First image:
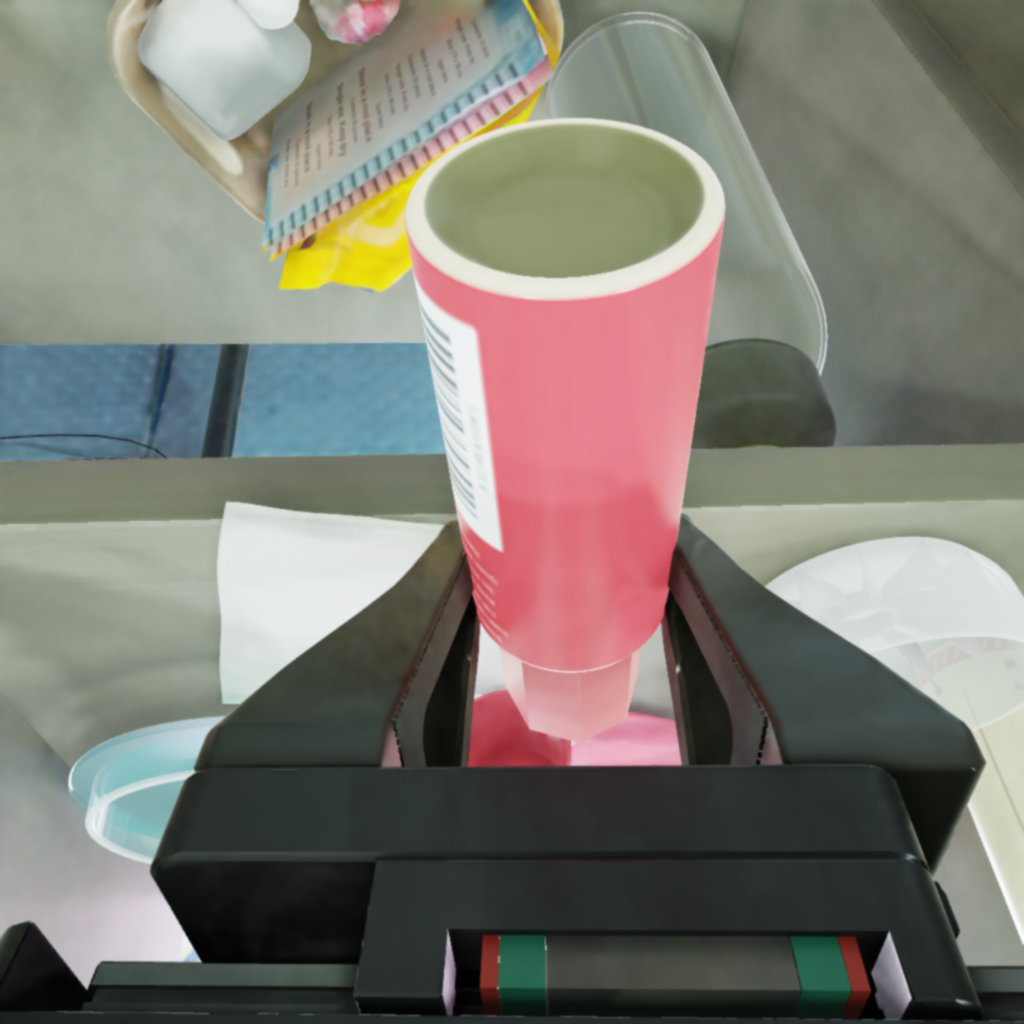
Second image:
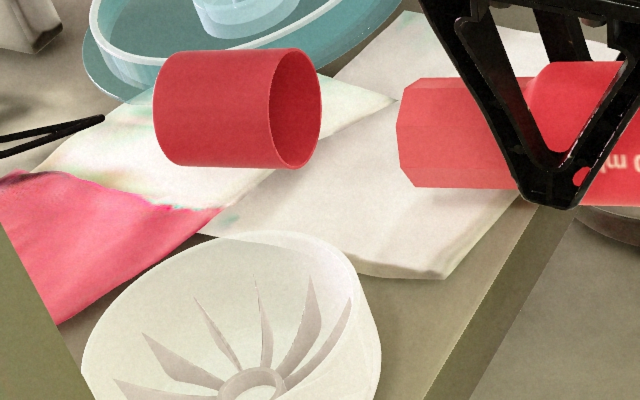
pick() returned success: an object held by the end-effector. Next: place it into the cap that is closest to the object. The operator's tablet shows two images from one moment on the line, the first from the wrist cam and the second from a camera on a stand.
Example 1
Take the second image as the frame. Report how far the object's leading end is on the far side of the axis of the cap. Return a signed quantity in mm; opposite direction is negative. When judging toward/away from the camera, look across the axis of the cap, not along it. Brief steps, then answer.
The second image: leading end at (417, 132), cap at (295, 108)
The first image: leading end at (571, 680), cap at (506, 748)
Let g be the gap along the axis, d the offset away from the second image's camera, and s the offset downward in the second image
s ≈ 6.3 mm
In the second image it looks 31.7 mm out along the axis: 0.89 g + 0.45 d = 31.7
In the first image it looks 16.6 mm across the axis (right is positive): -0.71 d + 0.7 s = 16.6
Solving: g = 44.3 mm, d = -17.2 mm
So: -17.2
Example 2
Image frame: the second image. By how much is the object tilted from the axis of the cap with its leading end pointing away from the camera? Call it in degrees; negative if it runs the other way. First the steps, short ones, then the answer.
Leading end at (417, 132)
50 mm back along its center line: (604, 133)
If it were straight, that would be at (605, 133)
The difference has a component of 0.8 px toward the camera
At about 1.19 px/mm, that's 0.8 / 1.19 = 0.7 mm
Its back end leans asin(0.7 / 50) = 1° that way, so its leading end points away from the camera
So: 1
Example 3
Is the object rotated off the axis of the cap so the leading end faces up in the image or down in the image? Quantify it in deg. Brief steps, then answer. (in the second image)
Leading end at (417, 132)
50 mm back along its center line: (604, 133)
If it were straight, that would be at (605, 133)
The difference has a component of 0.1 px down in the image
At about 4.06 px/mm, that's 0.1 / 4.06 = 0.0 mm
Its back end leans asin(0.0 / 50) = 0° that way
So: 0 deg
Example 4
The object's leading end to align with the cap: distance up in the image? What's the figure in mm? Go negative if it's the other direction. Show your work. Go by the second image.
Leading end at (417, 132), cap at (295, 108)
Gap along the axis ≈ 44.1 mm
Pushed straight in, it lands at (266, 131)
Its miss has a component of 22.9 px down in the image
Scale that way ≈ 3.66 px/mm
Offset = 22.9 / 3.66 = 6.3 mm
So: 6.3
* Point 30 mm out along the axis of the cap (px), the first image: (495, 695)
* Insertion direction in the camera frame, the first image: [0.08, 0.63, 0.77]
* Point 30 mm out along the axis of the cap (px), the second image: (394, 108)
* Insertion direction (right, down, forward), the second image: [-0.90, -0.02, 0.44]
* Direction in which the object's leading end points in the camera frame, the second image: [-0.89, -0.02, 0.45]
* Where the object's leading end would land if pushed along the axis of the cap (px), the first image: (575, 762)
